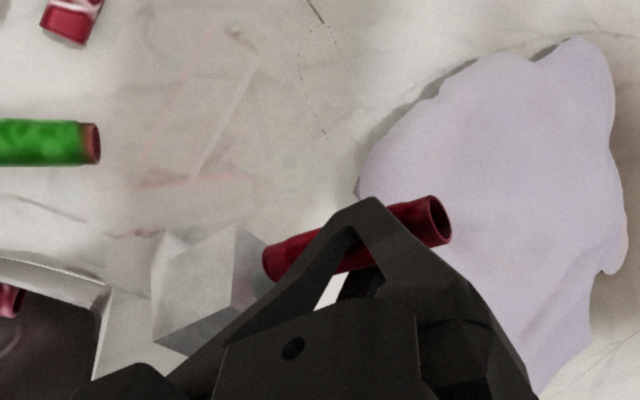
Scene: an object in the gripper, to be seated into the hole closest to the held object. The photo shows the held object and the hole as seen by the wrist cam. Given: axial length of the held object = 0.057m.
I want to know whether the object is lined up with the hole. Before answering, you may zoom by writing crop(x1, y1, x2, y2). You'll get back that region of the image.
crop(190, 110, 480, 400)
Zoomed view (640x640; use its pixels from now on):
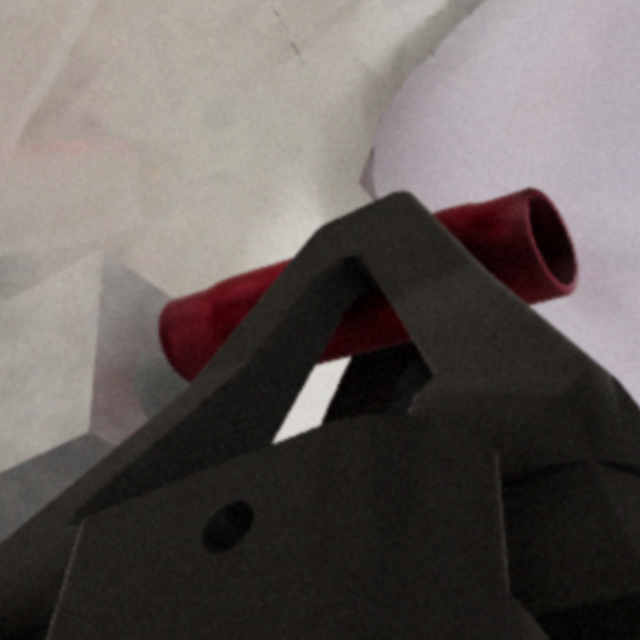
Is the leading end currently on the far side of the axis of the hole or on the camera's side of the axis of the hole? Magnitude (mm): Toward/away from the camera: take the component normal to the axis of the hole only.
2.1 mm to the far side
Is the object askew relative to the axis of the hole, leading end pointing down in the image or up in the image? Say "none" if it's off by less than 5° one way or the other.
up
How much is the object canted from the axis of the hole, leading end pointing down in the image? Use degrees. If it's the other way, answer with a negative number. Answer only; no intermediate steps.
-8.0
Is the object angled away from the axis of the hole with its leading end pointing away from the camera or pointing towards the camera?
away
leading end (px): (191, 343)
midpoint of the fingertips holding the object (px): (394, 257)
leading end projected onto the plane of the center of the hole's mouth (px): (163, 356)
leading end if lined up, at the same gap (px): (202, 387)
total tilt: 10.0°
